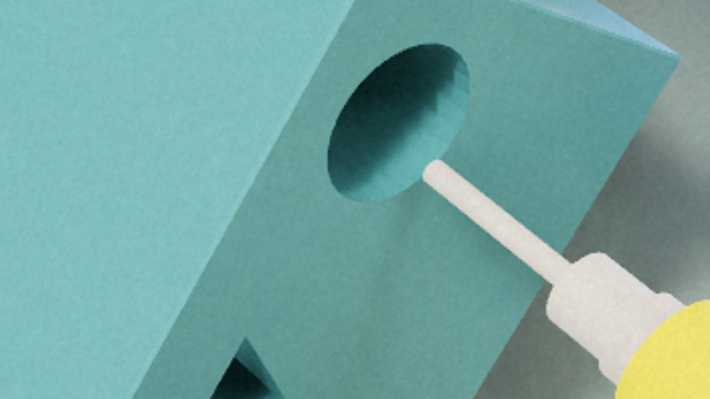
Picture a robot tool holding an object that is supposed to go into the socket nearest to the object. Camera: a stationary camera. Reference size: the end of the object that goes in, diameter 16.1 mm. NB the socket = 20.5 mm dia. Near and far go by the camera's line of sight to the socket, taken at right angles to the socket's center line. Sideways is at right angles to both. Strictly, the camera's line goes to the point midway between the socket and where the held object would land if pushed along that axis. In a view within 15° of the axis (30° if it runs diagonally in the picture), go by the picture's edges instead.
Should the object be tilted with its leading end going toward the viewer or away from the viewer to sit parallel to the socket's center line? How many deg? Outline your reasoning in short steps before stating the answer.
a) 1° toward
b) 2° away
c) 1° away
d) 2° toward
Leading end at (432, 170)
30 mm back along its center line: (618, 319)
If it were straight, that would be at (616, 311)
The difference has a component of 6.4 px away from the viewer
At about 4.85 px/mm, that's 6.4 / 4.85 = 1.3 mm
Its back end leans asin(1.3 / 30) = 2° that way, so its leading end points toward the viewer
Answer: b
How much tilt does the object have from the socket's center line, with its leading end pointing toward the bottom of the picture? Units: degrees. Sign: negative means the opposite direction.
-1
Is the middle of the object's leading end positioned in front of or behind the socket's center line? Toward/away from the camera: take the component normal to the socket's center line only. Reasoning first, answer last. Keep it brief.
Leading end at (432, 170), socket at (399, 124)
Gap along the axis ≈ 2.1 mm
Pushed straight in, it lands at (420, 161)
Its miss has a component of 40.1 px away from the viewer
Scale that way ≈ 5.22 px/mm
Offset = 40.1 / 5.22 = 7.7 mm
Answer: Behind
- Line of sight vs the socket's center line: 53°
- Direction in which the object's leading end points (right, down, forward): [-0.53, -0.55, 0.64]
